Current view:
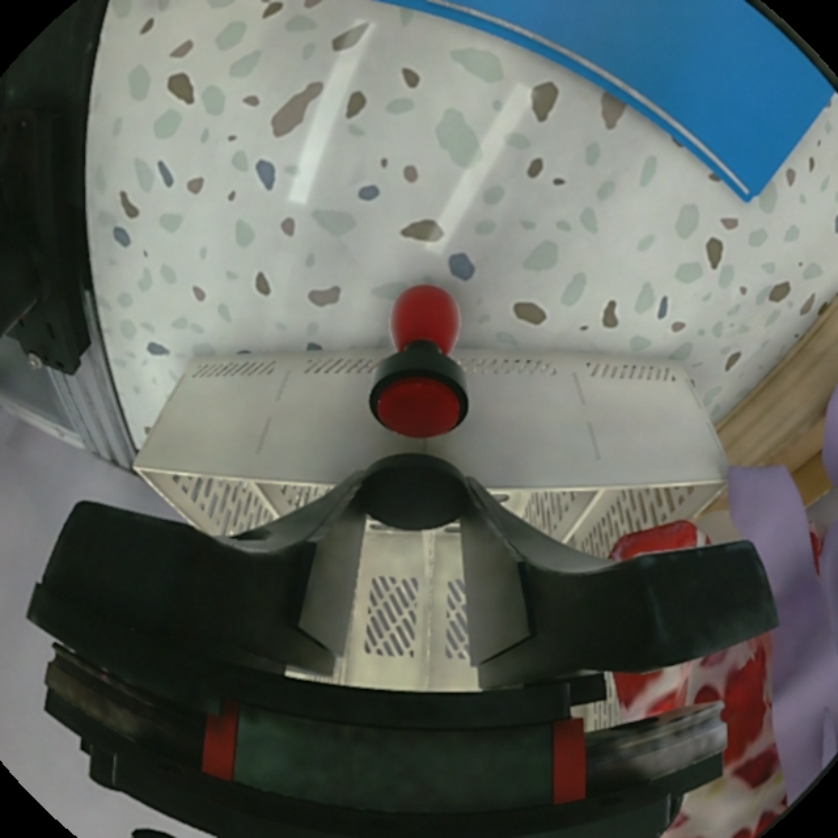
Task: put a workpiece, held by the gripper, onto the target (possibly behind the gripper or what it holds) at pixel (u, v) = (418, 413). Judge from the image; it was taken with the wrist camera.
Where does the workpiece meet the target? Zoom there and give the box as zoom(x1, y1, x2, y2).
zoom(300, 340, 520, 560)
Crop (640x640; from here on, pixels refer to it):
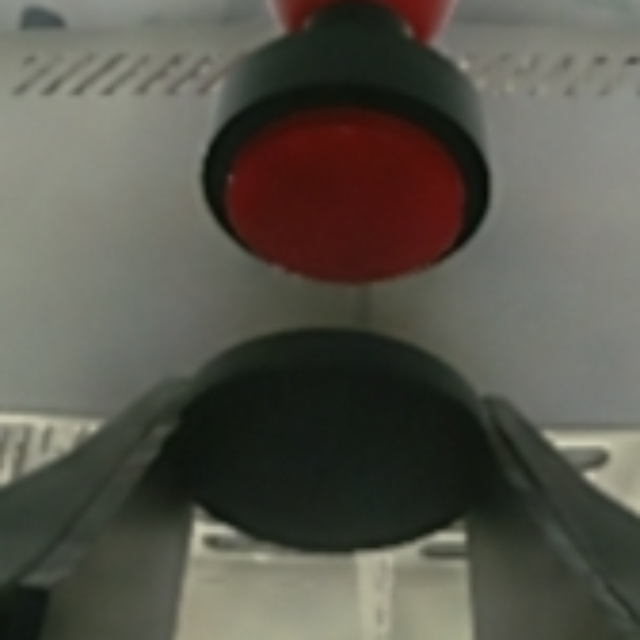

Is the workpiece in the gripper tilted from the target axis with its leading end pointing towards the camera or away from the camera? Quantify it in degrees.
7 deg away

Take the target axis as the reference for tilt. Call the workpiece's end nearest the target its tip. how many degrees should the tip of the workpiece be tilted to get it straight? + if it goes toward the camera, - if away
+7°

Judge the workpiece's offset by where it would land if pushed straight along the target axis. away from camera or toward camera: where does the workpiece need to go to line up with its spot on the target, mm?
toward camera, 14.6 mm

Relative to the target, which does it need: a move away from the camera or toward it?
toward

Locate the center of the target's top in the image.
[343, 213]

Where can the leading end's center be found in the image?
[332, 431]

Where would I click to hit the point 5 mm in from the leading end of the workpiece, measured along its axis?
[330, 463]

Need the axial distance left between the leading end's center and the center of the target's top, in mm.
24.1

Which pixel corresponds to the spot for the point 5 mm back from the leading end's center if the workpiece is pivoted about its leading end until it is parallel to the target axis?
[330, 465]

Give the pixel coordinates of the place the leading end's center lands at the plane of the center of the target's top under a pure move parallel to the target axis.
[343, 282]
